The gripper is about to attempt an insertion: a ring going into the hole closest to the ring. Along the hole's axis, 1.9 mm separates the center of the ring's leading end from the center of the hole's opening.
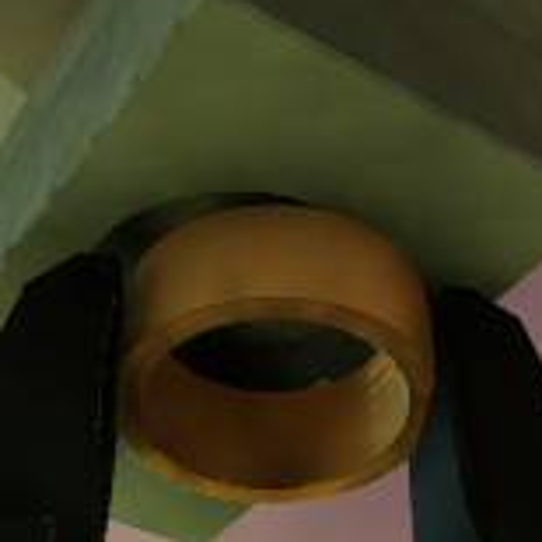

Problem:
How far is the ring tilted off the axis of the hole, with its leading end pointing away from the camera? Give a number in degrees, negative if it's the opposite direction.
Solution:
2
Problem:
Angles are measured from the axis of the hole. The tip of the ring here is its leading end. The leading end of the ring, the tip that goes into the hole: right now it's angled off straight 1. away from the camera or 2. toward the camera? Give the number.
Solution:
1
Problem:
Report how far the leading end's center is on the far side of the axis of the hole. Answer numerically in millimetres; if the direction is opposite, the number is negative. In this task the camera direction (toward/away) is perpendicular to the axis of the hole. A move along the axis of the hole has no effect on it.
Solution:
0
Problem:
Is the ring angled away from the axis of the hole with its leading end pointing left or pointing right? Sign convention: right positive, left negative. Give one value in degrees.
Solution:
0
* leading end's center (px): (274, 314)
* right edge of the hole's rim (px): (391, 303)
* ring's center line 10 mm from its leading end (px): (274, 376)
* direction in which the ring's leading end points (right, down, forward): [-0.01, -0.58, 0.82]
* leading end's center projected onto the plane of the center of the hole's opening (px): (274, 302)
